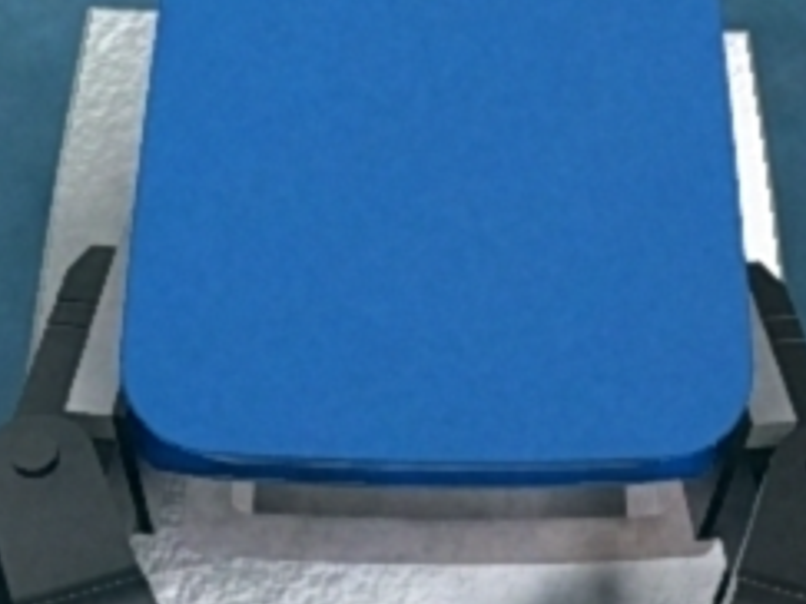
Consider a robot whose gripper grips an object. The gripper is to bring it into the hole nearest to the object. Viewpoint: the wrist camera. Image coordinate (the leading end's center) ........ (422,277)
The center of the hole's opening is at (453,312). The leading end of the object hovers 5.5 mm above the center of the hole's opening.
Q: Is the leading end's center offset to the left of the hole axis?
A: Yes

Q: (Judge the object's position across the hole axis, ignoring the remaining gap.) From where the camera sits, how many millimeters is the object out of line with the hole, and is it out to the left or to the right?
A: 5.6 mm, to the left

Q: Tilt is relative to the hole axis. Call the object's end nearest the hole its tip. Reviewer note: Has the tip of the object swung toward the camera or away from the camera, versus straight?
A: The tip has swung 5° away from the camera.

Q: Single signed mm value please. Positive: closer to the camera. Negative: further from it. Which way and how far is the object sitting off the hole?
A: -2.8
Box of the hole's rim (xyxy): [230, 117, 670, 514]
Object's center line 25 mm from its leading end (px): (429,236)
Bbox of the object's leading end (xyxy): [199, 76, 638, 485]
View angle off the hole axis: 16 deg
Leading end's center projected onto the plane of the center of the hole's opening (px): (421,288)
